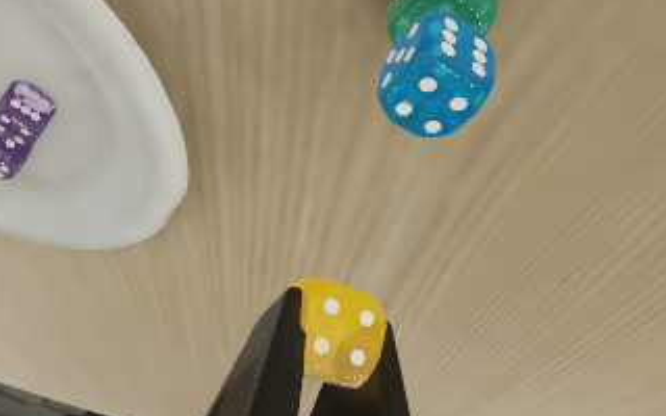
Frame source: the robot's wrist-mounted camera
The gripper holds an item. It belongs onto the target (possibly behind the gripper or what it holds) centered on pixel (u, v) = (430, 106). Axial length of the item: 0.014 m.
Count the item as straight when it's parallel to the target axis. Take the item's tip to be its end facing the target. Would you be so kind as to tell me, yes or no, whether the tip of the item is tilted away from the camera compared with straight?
No
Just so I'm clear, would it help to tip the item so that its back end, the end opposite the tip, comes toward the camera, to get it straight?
Yes
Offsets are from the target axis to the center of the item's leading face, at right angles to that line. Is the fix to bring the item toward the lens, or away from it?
Toward the lens, 15.0 mm.
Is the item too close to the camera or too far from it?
Too far
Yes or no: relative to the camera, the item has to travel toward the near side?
Yes
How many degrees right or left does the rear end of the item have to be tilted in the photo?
3° right.
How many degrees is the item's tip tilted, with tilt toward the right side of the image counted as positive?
3°
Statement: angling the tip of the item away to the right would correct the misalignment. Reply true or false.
false
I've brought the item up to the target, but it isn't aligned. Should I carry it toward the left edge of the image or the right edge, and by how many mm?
The right edge, 9.5 mm
